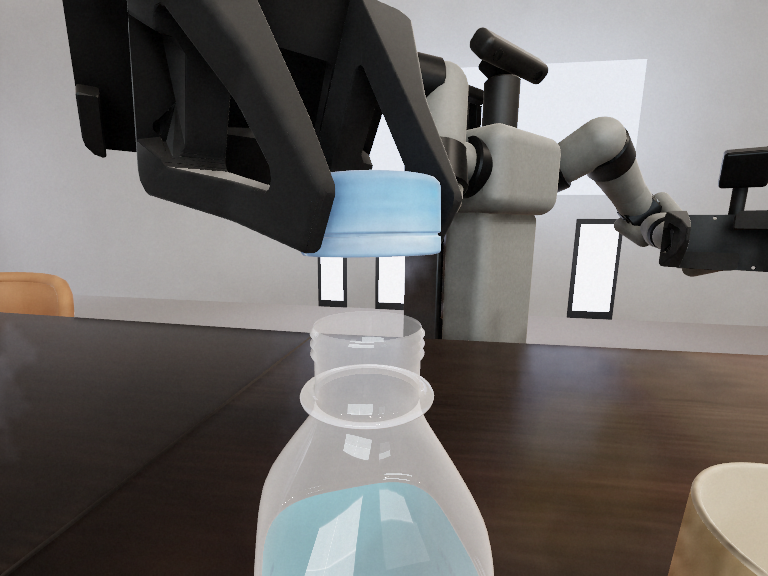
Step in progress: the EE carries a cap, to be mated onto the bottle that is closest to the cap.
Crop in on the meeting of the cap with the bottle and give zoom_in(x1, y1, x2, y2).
zoom_in(230, 110, 520, 400)
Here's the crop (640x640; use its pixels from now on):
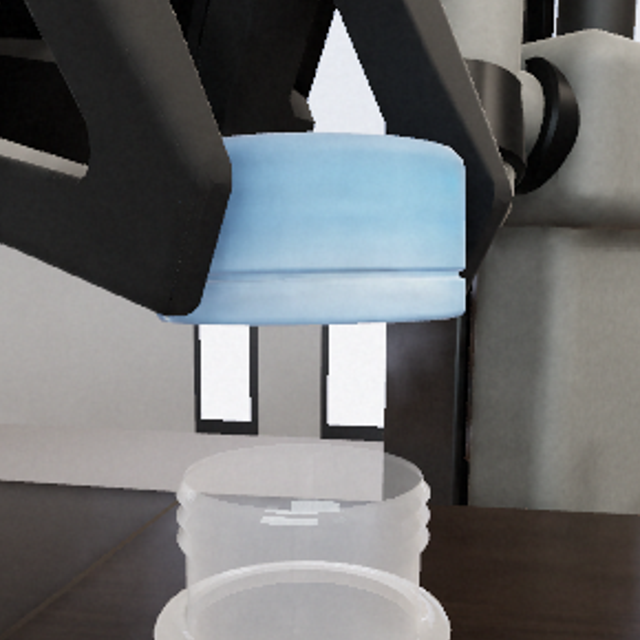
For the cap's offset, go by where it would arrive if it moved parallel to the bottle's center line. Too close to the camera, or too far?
Too close.
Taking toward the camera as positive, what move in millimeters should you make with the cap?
-1.8 mm
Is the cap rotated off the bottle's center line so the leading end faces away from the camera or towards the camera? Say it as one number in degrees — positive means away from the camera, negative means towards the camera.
-2
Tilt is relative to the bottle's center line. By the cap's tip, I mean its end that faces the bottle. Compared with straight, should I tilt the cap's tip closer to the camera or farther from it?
Farther from the camera.
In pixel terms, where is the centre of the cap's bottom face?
[312, 317]
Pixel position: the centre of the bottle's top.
[303, 477]
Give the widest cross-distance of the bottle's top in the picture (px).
254 px
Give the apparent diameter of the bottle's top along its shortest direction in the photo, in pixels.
72 px
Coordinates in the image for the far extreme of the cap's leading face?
[311, 311]
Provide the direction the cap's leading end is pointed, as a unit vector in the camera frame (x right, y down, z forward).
[0.02, 0.99, 0.14]
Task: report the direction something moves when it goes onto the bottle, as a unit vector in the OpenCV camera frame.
[-0.01, 0.98, 0.18]
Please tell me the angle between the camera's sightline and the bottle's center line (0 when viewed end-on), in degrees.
74°
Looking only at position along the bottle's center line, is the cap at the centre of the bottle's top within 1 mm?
no
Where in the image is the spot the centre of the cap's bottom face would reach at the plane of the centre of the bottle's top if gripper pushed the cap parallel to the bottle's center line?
[311, 482]
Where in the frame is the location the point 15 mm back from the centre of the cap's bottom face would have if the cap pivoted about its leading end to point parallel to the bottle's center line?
[313, 163]
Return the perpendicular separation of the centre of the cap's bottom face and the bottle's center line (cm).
0.20 cm
